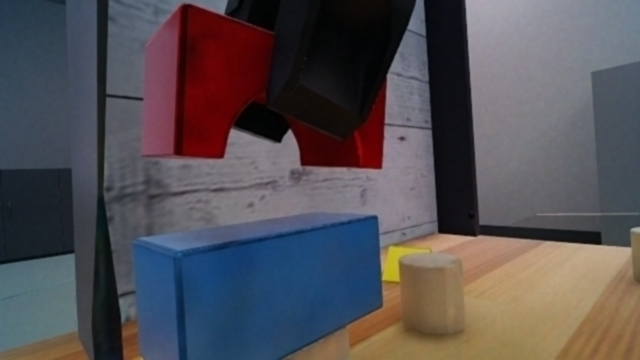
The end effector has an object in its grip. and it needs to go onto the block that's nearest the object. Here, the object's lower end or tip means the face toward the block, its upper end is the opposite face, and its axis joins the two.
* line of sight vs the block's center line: 83 degrees
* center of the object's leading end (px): (273, 163)
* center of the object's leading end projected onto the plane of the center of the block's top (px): (276, 223)
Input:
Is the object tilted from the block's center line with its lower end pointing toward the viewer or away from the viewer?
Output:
away
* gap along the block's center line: 17 mm
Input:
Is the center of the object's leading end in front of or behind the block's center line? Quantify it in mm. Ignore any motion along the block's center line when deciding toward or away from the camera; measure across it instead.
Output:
behind, 2 mm
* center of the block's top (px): (269, 224)
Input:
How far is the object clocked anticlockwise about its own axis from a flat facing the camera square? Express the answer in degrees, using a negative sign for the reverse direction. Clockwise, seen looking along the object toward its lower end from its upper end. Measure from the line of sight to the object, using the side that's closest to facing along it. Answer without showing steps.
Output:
+32
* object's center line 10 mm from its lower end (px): (274, 127)
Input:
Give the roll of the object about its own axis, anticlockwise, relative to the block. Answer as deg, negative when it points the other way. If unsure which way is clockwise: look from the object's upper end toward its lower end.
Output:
-3
